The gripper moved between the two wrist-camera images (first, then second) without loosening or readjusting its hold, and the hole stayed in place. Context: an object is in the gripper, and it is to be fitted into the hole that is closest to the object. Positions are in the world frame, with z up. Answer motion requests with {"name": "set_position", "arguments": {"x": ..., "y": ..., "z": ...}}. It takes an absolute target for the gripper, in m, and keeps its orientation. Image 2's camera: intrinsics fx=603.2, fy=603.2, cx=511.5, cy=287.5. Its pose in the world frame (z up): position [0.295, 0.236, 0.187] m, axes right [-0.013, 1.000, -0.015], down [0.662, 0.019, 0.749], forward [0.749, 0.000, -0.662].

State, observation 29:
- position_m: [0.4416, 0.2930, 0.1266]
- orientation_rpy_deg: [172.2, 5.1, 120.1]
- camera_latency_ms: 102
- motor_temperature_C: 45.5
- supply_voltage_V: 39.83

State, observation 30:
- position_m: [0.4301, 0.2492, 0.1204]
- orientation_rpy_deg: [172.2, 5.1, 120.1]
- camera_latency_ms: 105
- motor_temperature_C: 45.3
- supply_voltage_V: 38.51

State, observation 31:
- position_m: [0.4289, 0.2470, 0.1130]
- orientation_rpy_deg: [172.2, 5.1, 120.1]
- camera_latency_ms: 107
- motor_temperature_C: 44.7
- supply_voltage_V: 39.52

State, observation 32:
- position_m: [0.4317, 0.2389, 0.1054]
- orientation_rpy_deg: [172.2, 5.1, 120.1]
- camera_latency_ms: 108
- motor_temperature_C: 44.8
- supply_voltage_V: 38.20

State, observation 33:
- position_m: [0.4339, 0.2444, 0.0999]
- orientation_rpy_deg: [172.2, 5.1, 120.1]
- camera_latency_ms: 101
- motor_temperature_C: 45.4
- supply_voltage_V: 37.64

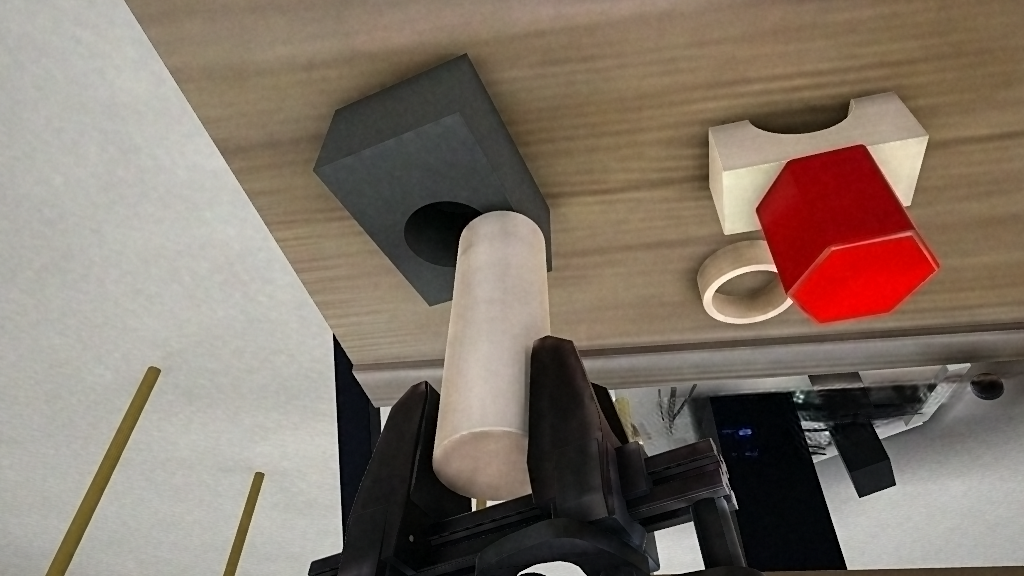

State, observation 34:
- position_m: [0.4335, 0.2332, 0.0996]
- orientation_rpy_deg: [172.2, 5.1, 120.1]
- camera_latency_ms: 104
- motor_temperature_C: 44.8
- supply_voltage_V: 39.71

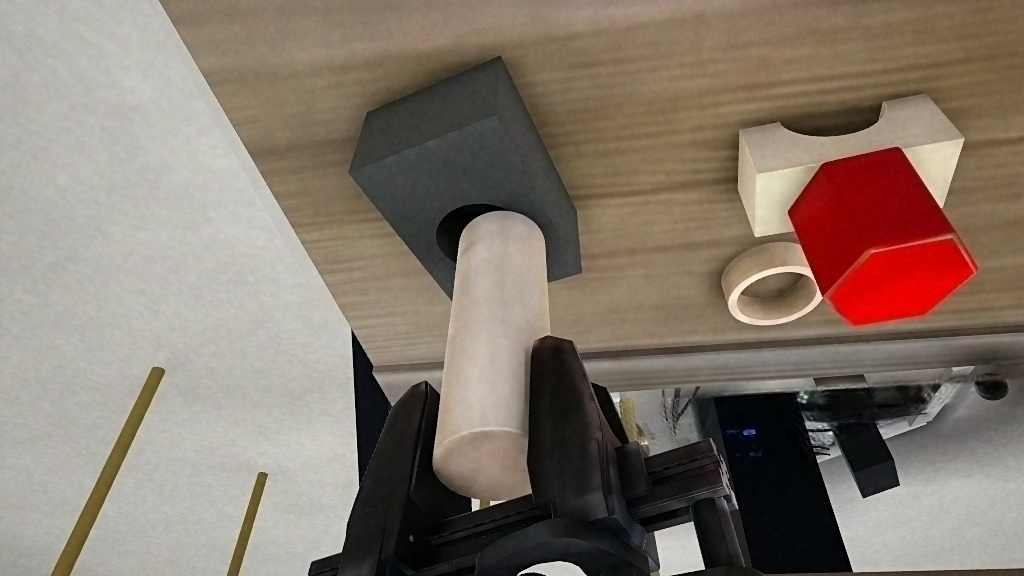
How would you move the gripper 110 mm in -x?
{"name": "set_position", "arguments": {"x": 0.3235, "y": 0.2332, "z": 0.0996}}
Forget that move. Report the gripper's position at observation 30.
[0.4301, 0.2492, 0.1204]
